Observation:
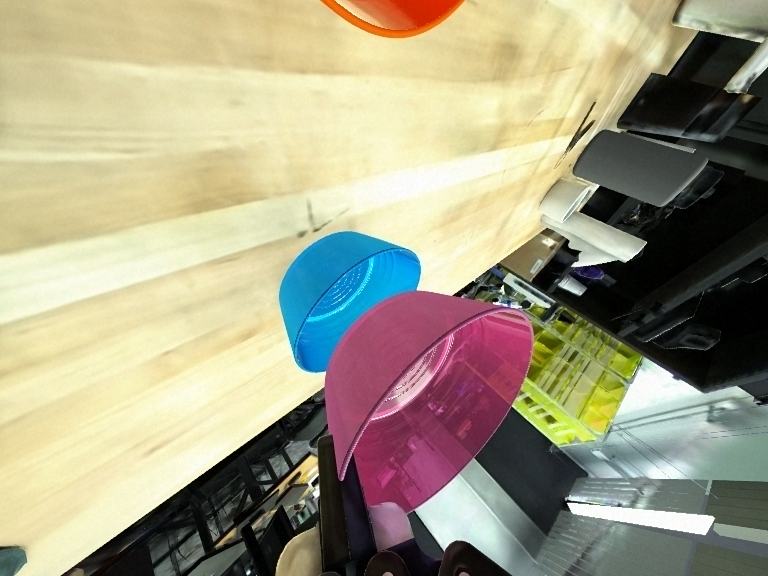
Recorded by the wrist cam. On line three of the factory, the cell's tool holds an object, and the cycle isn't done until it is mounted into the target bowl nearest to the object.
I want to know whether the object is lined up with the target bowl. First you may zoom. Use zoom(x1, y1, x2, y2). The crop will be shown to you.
zoom(100, 90, 510, 500)
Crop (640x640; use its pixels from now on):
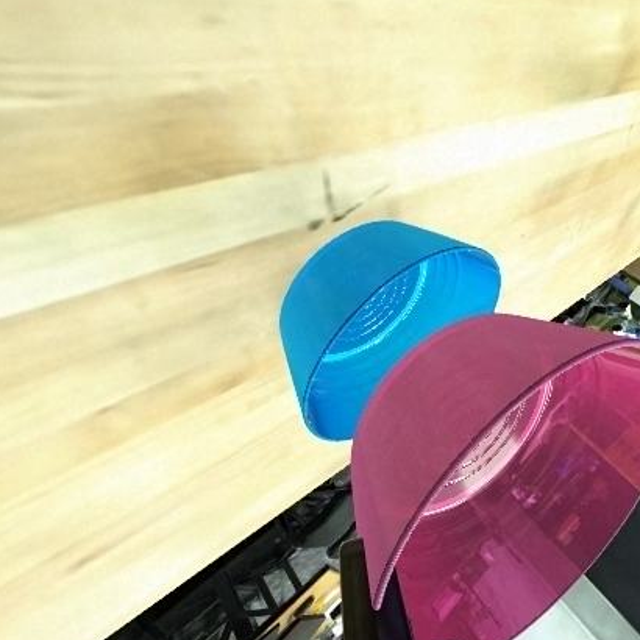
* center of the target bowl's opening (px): (415,352)
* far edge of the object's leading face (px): (506,462)
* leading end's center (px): (463,419)

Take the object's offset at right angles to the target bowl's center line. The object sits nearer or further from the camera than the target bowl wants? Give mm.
Nearer, 16 mm.
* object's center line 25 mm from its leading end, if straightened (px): (509,468)
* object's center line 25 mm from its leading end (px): (503,462)
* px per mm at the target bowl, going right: 2.0

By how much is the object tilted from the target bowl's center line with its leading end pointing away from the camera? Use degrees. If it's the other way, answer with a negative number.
22

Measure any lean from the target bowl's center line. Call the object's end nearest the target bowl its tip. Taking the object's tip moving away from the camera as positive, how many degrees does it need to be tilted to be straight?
-22°
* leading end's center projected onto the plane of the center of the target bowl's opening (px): (397,349)
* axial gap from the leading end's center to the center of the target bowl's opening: 44 mm

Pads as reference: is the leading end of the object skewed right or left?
left
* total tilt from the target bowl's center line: 22°
